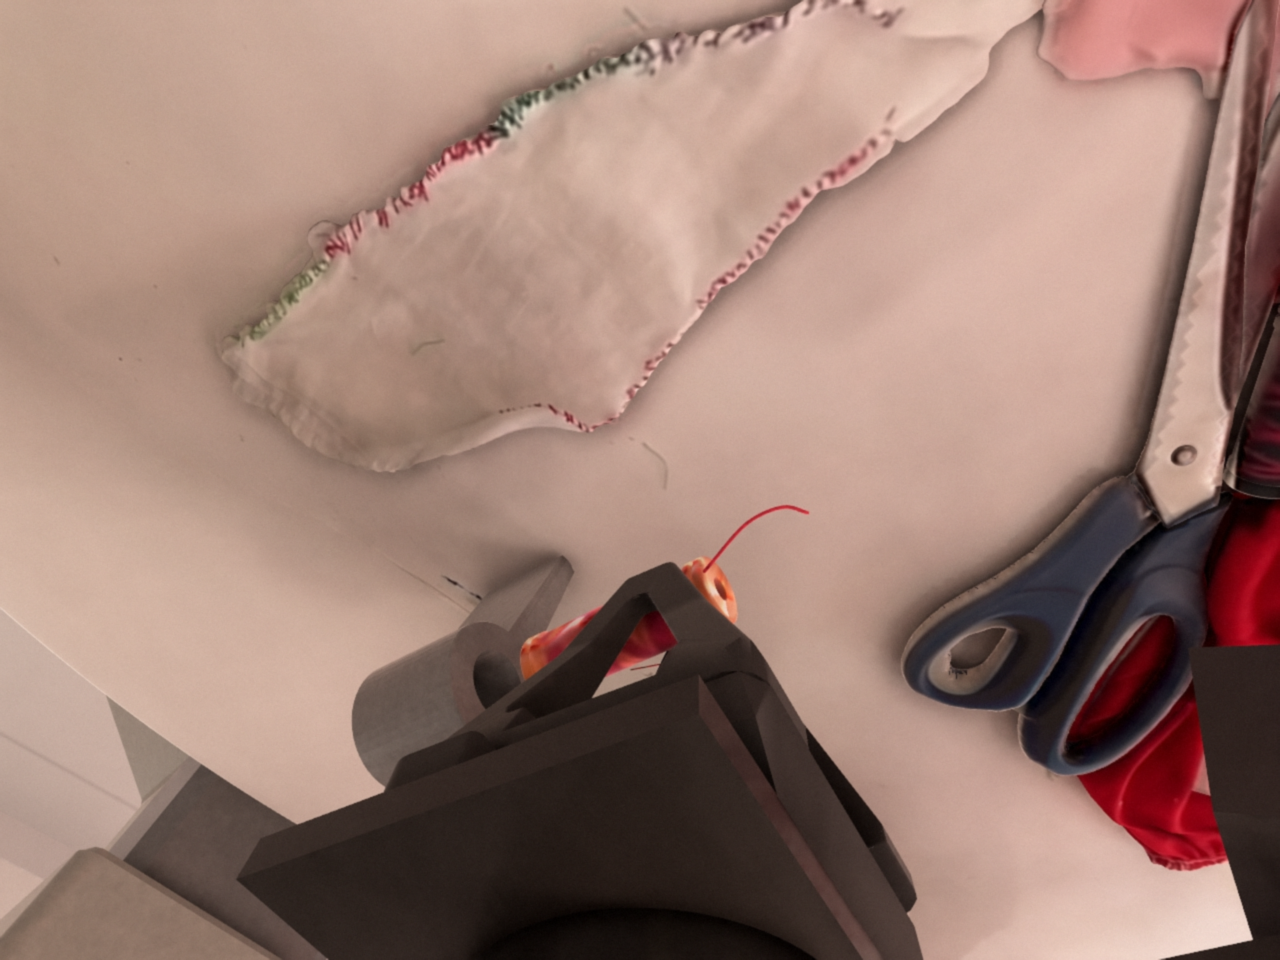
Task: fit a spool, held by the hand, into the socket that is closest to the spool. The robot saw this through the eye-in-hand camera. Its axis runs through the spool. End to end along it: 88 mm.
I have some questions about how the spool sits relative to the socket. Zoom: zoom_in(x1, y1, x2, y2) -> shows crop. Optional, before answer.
zoom_in(470, 500, 790, 820)
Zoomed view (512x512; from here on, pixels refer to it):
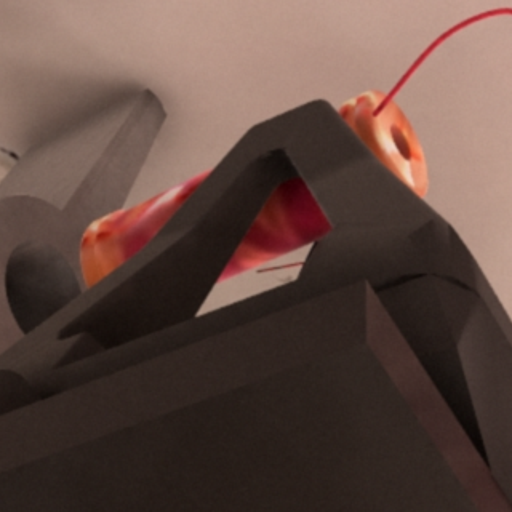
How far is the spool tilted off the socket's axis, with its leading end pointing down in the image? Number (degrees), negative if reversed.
1
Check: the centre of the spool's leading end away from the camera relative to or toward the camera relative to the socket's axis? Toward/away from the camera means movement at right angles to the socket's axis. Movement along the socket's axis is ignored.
away
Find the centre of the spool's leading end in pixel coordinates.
[111, 272]
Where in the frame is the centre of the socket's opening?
[46, 296]
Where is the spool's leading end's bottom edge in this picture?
[132, 323]
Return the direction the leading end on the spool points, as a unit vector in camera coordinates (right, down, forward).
[-0.82, 0.44, 0.36]
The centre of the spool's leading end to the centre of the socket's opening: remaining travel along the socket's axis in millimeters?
12 mm
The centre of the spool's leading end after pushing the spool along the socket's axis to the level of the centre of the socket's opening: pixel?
[60, 295]
